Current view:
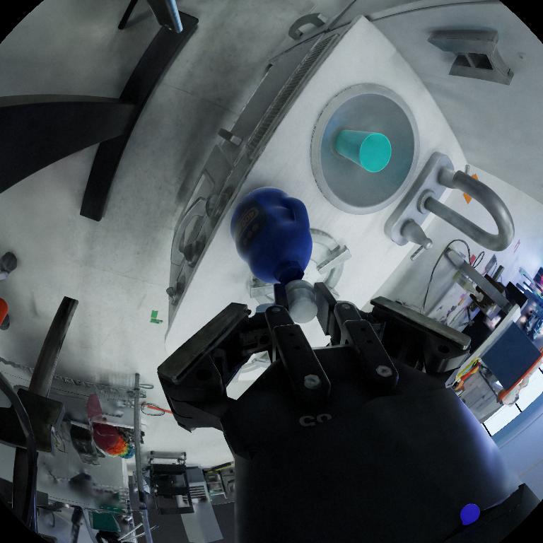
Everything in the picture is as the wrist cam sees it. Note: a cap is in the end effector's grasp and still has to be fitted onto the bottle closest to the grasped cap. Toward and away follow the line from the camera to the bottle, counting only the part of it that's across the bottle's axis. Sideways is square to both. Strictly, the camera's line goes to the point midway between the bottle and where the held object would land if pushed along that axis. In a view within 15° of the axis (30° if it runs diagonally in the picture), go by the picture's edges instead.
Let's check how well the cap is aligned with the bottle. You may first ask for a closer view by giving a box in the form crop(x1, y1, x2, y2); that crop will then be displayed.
crop(250, 250, 350, 350)
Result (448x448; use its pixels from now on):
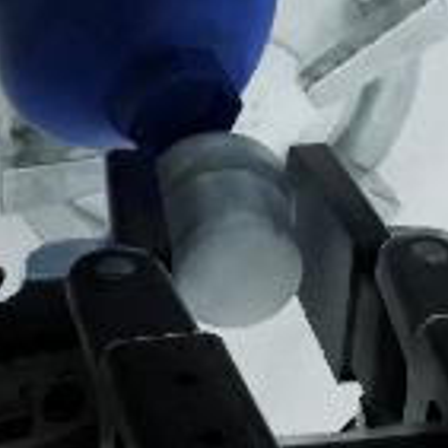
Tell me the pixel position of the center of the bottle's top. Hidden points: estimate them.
(186, 119)
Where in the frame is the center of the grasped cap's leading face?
(214, 198)
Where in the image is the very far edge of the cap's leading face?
(243, 254)
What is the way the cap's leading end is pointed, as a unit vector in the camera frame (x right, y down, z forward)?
[-0.06, -0.40, 0.91]
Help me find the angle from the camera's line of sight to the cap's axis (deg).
30.8°
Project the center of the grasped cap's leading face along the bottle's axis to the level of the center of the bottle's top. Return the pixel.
(199, 170)
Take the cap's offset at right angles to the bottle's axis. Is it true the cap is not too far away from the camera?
No
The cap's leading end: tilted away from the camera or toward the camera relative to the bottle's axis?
Away
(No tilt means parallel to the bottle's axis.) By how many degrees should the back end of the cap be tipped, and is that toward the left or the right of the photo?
5.4°, toward the right.
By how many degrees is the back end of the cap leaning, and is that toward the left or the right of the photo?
5.4°, toward the left.
